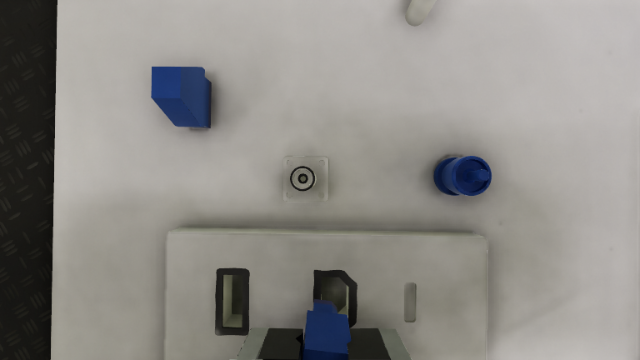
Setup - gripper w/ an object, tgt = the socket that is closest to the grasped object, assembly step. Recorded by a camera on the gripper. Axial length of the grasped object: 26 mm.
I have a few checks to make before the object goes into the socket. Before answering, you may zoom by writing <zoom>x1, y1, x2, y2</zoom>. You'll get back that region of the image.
<zoom>260, 220, 400, 360</zoom>
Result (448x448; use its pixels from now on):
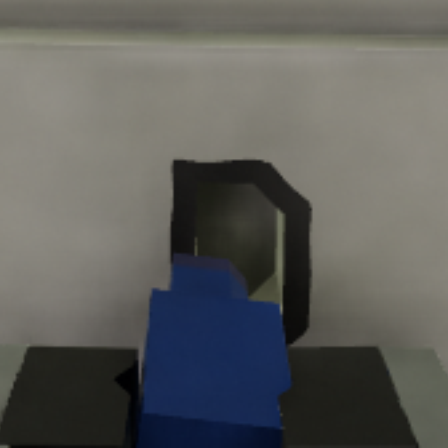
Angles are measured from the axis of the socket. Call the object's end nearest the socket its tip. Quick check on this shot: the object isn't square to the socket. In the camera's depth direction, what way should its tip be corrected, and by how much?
Away from the camera, 7.9°
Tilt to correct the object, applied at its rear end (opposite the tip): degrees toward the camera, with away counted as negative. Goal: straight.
7.9°
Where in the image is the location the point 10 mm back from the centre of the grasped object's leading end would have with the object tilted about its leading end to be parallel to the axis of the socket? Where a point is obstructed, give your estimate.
(200, 384)
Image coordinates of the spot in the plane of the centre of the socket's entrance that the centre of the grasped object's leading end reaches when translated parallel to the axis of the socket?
(201, 299)
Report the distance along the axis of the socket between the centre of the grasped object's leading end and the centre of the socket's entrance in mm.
6.9 mm
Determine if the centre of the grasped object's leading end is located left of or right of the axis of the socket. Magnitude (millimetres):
4.4 mm left
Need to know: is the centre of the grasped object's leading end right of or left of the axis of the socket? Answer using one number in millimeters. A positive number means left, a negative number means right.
+4.4
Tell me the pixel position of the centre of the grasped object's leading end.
(201, 330)
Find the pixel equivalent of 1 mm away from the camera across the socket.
8.9
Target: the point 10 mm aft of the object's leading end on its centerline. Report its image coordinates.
(201, 398)
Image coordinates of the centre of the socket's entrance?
(239, 265)
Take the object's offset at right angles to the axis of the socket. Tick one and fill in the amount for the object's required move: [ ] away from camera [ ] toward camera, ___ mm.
Toward camera, 3.8 mm
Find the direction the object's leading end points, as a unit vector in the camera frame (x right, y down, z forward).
[0.00, -0.13, 0.99]
